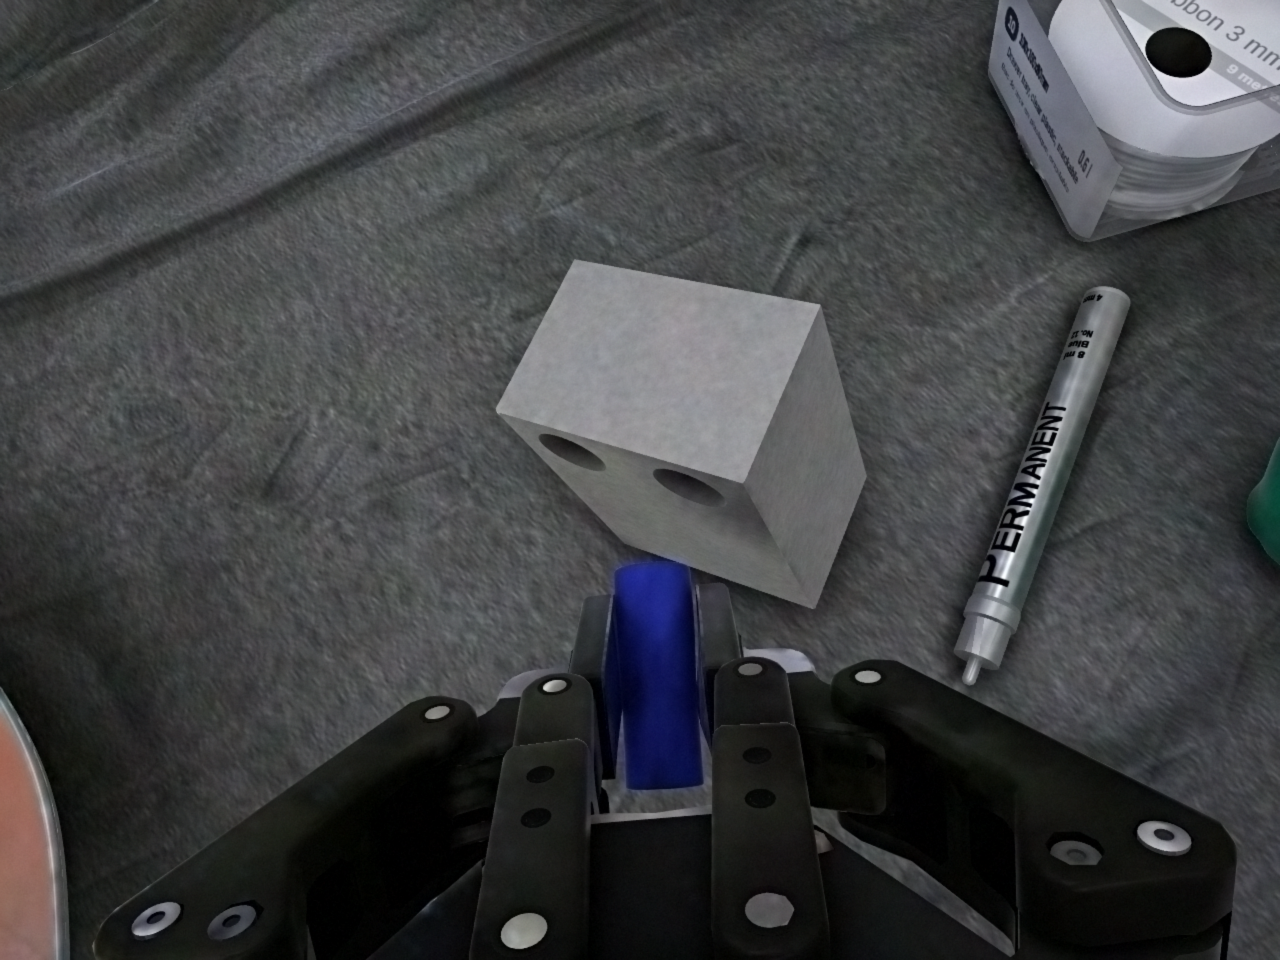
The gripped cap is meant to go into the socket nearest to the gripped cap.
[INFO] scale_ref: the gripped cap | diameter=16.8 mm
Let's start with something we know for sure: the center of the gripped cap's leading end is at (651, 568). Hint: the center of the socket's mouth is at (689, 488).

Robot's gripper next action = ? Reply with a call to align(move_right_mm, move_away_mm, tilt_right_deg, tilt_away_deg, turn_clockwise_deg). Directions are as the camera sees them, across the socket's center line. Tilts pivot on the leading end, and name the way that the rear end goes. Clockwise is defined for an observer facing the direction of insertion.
align(0.4, 0.2, -27, 1, 0)
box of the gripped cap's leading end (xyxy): [613, 560, 689, 575]
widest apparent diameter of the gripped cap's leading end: 76 px
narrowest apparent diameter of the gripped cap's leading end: 14 px
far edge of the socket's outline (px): (684, 498)
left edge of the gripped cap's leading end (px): (613, 569)
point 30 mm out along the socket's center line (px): (634, 610)
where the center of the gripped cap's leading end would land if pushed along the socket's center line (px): (687, 487)
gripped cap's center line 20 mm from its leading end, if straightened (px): (613, 653)
